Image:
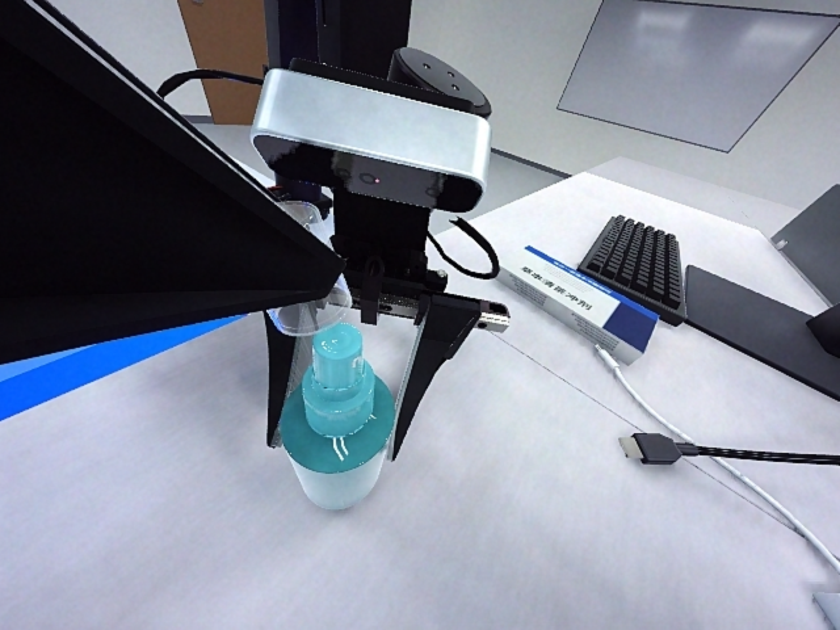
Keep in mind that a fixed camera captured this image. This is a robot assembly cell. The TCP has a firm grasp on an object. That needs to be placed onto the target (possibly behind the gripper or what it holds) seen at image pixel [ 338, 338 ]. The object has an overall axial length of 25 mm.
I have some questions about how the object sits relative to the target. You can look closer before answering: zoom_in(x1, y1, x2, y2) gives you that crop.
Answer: zoom_in(250, 250, 400, 400)
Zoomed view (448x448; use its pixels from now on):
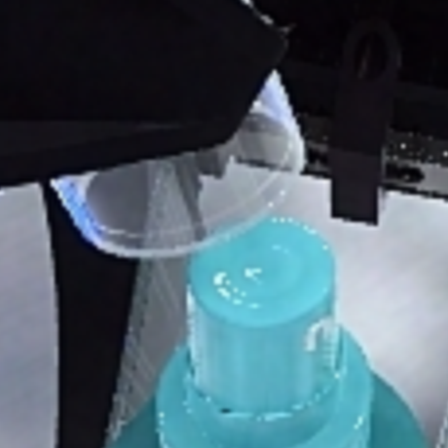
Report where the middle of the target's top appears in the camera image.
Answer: [263, 265]
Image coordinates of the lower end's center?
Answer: [193, 174]
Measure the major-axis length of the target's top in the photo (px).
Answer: 150 px
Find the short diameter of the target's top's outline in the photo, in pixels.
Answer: 109 px
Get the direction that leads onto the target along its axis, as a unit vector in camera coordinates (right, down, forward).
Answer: [-0.18, 0.71, 0.68]
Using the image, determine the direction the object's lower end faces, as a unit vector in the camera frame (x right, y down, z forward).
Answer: [0.08, 0.72, 0.69]
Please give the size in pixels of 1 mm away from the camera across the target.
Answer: 7.5
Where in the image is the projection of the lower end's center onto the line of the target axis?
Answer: [259, 191]
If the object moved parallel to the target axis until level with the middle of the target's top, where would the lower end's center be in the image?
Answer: [203, 249]
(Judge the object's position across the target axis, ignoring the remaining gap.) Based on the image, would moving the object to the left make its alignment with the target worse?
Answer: Yes
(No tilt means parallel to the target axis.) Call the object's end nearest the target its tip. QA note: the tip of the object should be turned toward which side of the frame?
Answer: Left
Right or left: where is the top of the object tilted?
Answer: left
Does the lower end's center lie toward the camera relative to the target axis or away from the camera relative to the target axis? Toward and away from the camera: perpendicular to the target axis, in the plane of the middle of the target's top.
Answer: Away
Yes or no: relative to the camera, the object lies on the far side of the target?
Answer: Yes
